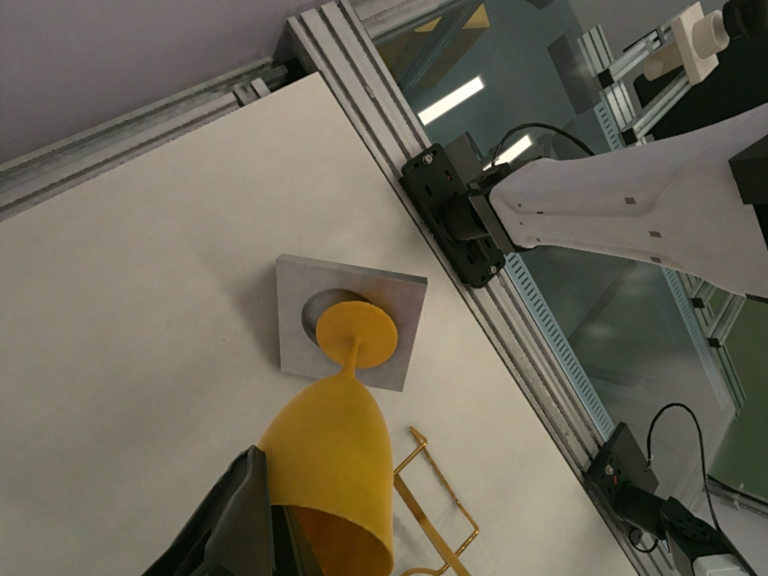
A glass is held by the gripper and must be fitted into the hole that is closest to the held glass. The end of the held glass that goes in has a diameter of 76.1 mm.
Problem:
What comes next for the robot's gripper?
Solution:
Tilt the glass's back end 2 deg away from the viewer, pivoting on its leading end. Move the glass 17.1 mm to the left. Then slide it straight in.

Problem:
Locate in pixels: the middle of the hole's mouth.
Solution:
(341, 324)

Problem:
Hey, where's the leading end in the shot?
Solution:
(356, 336)

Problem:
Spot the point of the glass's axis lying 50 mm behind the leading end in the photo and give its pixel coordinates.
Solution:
(347, 374)

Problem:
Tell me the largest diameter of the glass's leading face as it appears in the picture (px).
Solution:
82 px

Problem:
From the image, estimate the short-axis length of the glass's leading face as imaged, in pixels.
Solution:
65 px

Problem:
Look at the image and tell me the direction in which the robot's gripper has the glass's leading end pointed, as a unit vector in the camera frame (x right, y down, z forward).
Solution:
[0.07, -0.46, 0.88]

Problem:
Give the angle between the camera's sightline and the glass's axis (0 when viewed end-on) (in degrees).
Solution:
38 deg

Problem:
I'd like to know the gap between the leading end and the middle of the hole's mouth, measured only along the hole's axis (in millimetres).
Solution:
9.9 mm

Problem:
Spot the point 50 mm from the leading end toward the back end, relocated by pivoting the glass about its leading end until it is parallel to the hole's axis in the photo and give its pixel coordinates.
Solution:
(345, 375)

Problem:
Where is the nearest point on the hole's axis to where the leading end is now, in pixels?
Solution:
(339, 330)

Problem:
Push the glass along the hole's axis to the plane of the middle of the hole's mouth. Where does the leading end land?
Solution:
(358, 329)

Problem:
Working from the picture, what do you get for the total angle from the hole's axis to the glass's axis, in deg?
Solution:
2 deg
